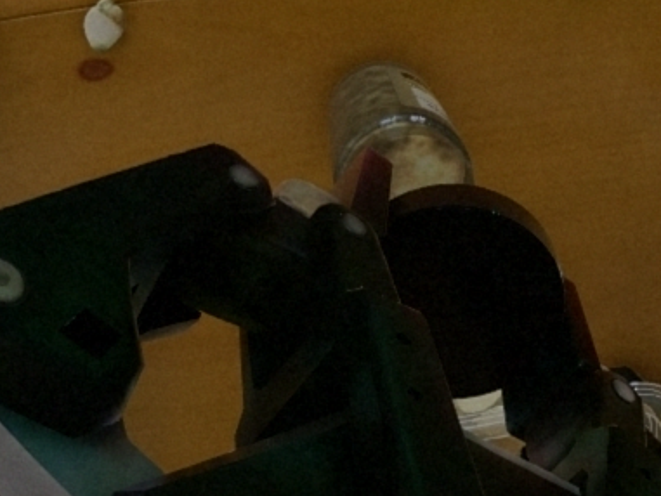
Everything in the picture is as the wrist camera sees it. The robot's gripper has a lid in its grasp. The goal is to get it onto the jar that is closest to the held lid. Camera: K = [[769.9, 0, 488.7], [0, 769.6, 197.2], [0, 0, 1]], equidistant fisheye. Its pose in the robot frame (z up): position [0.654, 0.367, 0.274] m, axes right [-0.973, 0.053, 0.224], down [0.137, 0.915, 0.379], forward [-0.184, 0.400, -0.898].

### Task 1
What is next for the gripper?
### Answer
Swing the lid's back end 9 degrees right, pivoting on its leading end. Shift the lid 2 mm left and 4 mm to the far side. Then guide it straight on.
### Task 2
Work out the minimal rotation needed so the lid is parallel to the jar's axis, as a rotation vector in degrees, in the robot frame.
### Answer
[0, -9, 0]
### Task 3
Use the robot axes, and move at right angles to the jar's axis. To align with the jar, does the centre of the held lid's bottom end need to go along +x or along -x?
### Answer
+x
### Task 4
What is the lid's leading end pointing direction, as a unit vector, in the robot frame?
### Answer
[-0.16, 0.00, -0.99]
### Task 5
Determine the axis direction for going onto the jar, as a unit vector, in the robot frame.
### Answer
[0.00, 0.00, -1.00]
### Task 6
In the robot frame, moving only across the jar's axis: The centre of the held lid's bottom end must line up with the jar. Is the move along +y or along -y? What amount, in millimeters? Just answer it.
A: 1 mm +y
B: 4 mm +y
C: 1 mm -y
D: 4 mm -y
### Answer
B
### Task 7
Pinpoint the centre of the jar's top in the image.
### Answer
(410, 199)
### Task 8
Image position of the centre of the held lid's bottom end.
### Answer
(450, 283)
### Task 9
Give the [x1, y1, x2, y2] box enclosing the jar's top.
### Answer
[342, 135, 476, 260]
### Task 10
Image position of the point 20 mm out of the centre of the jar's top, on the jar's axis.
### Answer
(420, 231)
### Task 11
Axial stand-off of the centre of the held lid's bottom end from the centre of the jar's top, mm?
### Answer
54 mm
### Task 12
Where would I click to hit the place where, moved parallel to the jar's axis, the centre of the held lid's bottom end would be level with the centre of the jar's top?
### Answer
(414, 184)
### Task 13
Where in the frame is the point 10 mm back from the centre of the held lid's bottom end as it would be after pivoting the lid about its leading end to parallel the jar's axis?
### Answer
(460, 308)
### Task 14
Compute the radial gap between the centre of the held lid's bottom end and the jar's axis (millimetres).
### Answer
4
